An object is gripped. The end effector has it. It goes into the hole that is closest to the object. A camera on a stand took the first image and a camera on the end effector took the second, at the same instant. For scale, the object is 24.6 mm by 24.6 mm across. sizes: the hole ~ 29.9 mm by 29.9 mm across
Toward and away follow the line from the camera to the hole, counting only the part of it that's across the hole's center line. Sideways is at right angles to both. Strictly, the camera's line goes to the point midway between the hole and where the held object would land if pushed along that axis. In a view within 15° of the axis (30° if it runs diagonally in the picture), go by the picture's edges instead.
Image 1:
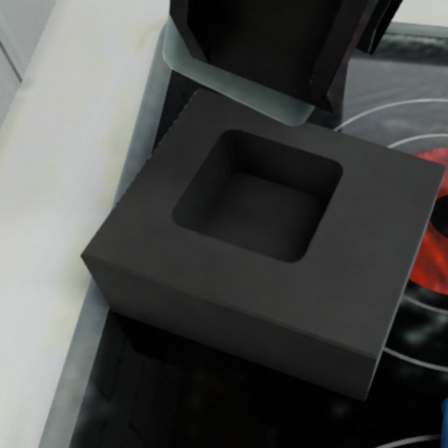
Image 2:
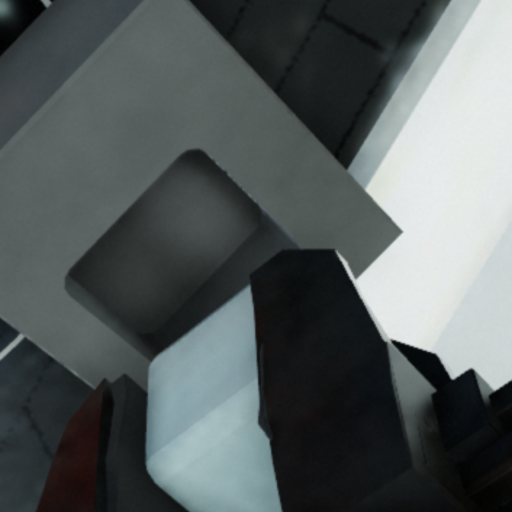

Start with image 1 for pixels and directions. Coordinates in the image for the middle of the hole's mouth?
[260, 191]
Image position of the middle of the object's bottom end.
[254, 74]
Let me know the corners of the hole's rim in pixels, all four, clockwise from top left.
[226, 125], [347, 164], [298, 266], [165, 221]
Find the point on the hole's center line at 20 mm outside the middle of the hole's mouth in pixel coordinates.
[254, 123]
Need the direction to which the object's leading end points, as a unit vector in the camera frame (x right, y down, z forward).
[-0.36, 0.64, 0.68]
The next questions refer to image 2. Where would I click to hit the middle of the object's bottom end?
[268, 364]
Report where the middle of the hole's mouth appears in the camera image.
[186, 267]
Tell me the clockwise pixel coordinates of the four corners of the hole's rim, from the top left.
[194, 140], [307, 252], [178, 384], [55, 284]
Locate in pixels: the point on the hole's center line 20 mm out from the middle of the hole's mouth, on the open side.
[237, 328]
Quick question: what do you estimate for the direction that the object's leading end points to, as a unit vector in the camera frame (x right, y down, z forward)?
[-0.01, -0.50, 0.87]
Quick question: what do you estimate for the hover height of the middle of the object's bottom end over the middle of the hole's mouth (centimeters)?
3.2 cm
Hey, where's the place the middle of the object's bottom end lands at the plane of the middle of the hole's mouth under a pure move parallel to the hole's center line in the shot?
[183, 264]
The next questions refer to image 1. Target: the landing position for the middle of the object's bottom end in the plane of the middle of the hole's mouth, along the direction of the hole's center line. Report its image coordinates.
[263, 193]
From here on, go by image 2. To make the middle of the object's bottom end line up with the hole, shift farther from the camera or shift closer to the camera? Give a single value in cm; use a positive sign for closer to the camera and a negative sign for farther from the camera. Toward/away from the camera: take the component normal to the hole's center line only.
-0.1
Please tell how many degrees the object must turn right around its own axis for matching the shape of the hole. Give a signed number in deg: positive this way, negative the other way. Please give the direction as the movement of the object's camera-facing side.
+2.0
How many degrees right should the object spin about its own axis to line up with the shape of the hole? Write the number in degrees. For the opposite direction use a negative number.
+2.0
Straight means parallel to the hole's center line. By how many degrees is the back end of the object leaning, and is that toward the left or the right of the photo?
19.6°, toward the left.
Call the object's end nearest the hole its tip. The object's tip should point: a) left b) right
a
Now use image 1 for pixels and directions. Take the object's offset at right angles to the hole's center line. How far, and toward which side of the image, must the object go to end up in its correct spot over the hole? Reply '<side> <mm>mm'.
left 1mm
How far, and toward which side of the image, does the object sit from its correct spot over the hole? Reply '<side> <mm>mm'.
right 1mm
